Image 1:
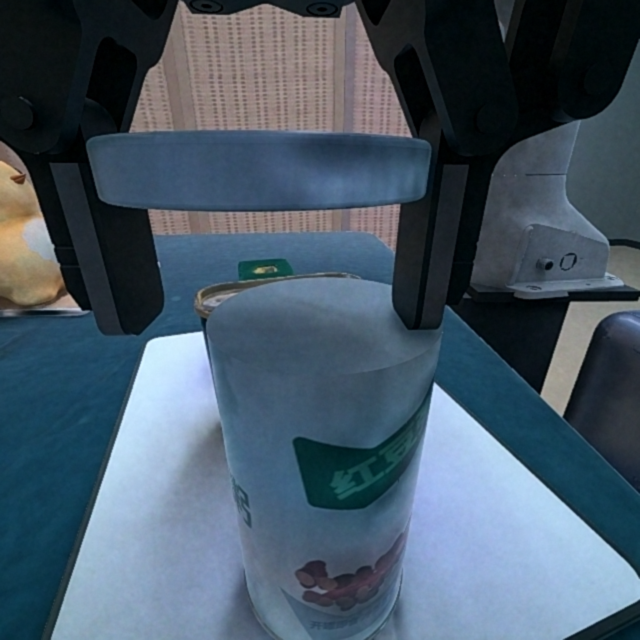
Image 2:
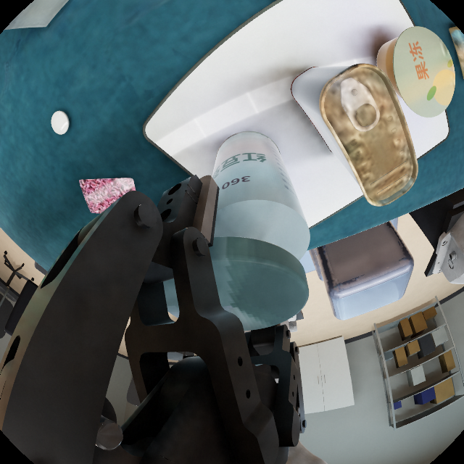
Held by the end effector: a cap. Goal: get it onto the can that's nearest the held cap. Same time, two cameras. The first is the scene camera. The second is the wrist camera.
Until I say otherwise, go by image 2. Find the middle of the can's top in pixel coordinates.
(254, 246)
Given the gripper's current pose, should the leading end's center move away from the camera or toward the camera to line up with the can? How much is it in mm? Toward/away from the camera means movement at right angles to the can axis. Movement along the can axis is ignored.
8 mm away
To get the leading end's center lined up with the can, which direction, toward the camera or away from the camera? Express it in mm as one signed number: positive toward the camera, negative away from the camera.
-8
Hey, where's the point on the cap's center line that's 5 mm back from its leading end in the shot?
(231, 296)
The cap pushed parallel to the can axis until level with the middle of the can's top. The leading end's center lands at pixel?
(233, 237)
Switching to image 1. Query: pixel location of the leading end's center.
(271, 193)
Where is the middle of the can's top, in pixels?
(324, 311)
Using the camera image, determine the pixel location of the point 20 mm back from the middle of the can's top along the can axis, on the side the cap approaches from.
(323, 240)
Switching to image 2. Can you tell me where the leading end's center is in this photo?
(231, 287)
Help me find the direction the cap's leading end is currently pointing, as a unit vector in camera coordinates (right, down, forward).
[0.03, -0.69, 0.72]
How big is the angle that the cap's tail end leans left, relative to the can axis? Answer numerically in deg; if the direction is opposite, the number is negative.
0.0
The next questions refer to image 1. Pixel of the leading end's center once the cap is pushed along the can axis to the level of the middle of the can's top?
(280, 323)
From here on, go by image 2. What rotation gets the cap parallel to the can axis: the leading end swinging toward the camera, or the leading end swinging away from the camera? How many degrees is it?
0.7° away
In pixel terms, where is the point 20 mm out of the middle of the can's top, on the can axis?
(256, 274)
